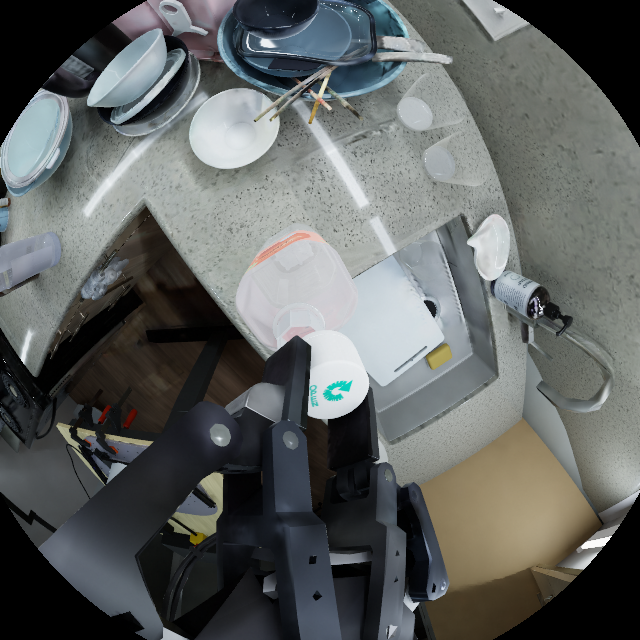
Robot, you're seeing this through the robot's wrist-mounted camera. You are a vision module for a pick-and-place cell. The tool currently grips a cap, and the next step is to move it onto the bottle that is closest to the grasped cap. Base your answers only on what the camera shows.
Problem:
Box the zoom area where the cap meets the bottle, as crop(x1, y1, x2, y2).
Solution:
crop(260, 290, 390, 420)
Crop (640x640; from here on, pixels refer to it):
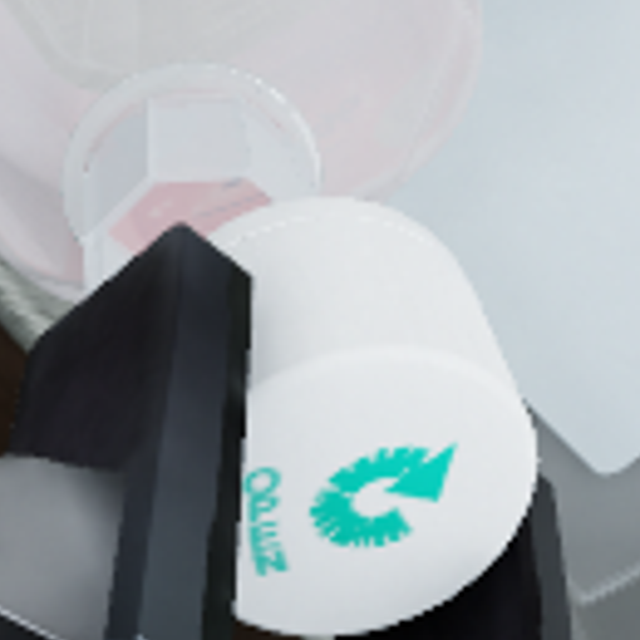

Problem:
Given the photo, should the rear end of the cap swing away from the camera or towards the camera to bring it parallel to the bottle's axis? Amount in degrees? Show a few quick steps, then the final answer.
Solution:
If it were straight, the cap would be seen about 36° from end-on
It's seen about 35° from end-on
Its rear end leans 36 - 35 = 1° towards the camera, so its leading end points away from the camera
=> 1° away

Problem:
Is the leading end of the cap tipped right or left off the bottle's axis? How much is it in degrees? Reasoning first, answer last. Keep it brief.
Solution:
Leading end at (305, 353)
20 mm back along its center line: (355, 485)
If it were straight, that would be at (336, 493)
The difference has a component of 19.5 px right
At about 12.39 px/mm, that's 19.5 / 12.39 = 1.6 mm
Its rear end leans asin(1.6 / 20) = 5° that way, so its leading end points left
=> 5° left
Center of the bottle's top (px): (205, 275)
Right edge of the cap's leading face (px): (473, 316)
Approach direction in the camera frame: [-0.12, -0.43, 0.90]
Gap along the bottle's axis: 19.8 mm
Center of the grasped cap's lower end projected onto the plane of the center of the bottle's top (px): (282, 248)
